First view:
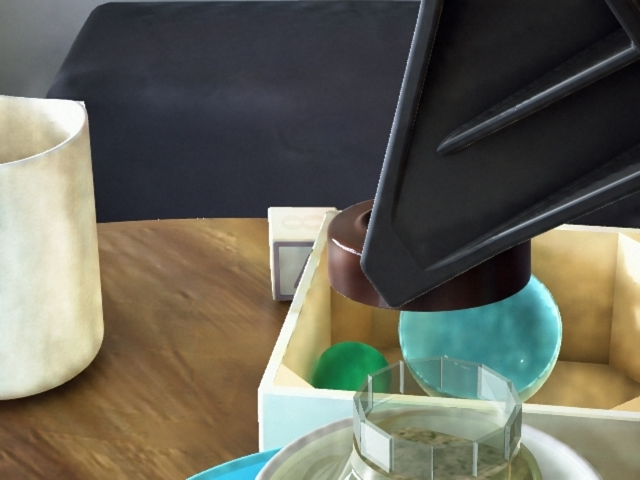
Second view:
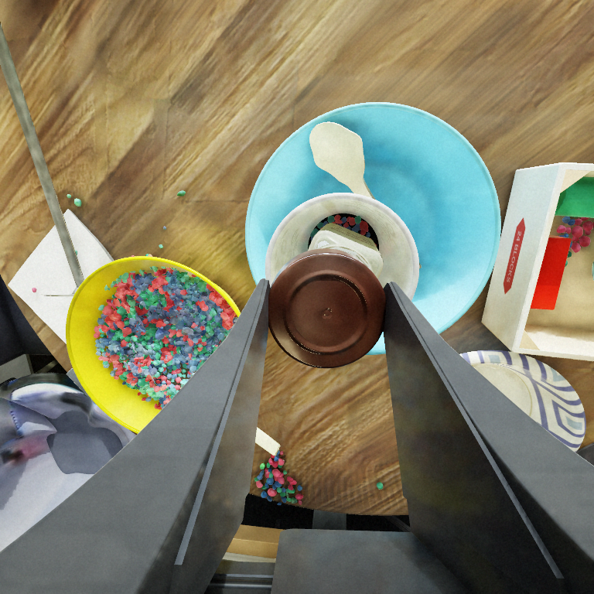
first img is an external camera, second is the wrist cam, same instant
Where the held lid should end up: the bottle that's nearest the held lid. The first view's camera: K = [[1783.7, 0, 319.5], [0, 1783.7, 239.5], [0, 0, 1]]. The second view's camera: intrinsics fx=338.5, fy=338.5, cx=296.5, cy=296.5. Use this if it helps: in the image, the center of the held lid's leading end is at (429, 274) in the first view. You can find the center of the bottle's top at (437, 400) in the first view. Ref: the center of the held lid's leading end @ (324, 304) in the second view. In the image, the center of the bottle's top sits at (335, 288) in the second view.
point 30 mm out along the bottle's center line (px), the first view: (439, 287)
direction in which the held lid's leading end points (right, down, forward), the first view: [0.03, 0.94, 0.34]
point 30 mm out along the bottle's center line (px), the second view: (331, 306)
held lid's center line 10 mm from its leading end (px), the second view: (326, 312)
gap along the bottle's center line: 34.5 mm
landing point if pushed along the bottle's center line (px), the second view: (329, 284)
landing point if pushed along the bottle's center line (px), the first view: (427, 406)
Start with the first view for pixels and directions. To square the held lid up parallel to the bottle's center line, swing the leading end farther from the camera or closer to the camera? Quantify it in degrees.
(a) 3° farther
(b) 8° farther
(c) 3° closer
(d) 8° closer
b
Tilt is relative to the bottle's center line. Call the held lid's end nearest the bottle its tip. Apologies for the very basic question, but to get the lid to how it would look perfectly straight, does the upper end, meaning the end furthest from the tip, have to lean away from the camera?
No
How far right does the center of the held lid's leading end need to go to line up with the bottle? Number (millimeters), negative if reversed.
2.3
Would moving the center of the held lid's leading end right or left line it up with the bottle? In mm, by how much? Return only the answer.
2.3 mm right
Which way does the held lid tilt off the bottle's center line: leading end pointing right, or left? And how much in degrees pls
1° right
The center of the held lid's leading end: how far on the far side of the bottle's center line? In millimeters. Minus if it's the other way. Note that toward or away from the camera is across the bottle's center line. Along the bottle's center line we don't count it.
-2.6
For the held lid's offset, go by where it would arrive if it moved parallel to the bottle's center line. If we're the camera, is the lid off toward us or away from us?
toward us
